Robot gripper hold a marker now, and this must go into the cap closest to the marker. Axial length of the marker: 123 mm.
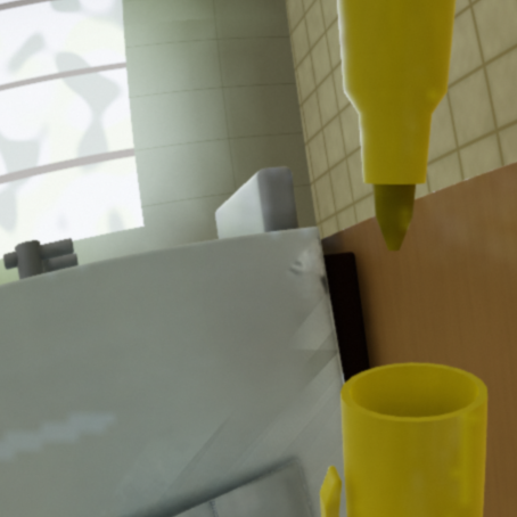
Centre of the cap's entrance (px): x=414, y=389
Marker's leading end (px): x=393, y=249
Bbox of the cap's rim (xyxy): [349, 365, 478, 417]
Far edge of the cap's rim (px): x=413, y=365
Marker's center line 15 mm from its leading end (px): x=395, y=79
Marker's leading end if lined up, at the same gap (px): x=412, y=256
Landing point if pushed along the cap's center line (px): x=396, y=376
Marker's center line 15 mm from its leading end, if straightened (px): x=390, y=79

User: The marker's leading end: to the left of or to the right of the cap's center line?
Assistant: Left

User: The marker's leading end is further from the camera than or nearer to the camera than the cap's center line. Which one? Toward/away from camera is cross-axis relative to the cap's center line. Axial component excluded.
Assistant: Further

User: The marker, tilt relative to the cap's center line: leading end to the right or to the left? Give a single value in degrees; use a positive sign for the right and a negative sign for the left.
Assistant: -2

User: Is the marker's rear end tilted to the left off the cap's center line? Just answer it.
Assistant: No
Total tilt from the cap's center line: 2°
